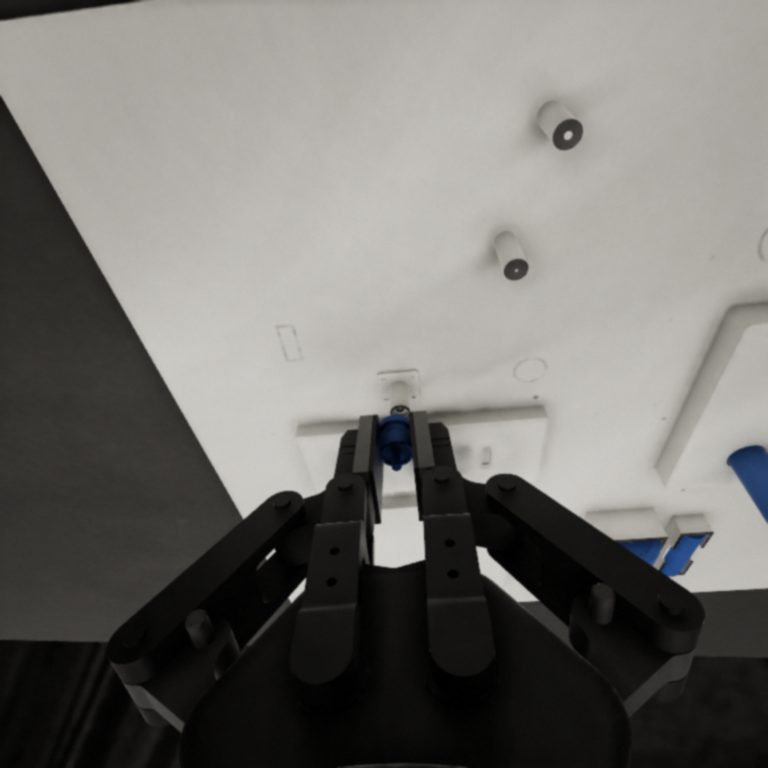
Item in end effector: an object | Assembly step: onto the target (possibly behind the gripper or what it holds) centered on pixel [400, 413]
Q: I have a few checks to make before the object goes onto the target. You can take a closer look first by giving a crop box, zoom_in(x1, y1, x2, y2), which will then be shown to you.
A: zoom_in(340, 370, 460, 490)
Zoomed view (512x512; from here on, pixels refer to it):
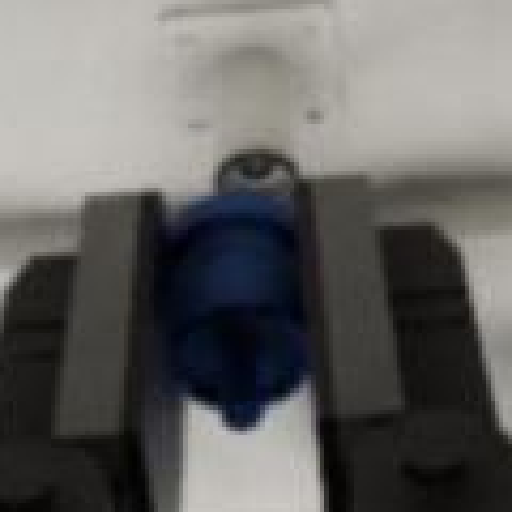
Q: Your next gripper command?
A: Tilt the object's back end 9 degrees away from the camera, pivoting on its leading end. Shift the object 2.2 mm right and 3.0 mm away from the camera. Then slide it straight on.
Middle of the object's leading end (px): (236, 248)
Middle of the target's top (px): (257, 184)
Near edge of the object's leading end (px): (233, 187)
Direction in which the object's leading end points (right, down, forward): [-0.01, -0.57, 0.82]
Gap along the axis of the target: 10.8 mm
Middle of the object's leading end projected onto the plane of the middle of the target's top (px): (233, 164)
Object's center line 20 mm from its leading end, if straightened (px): (243, 424)
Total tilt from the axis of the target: 9 degrees
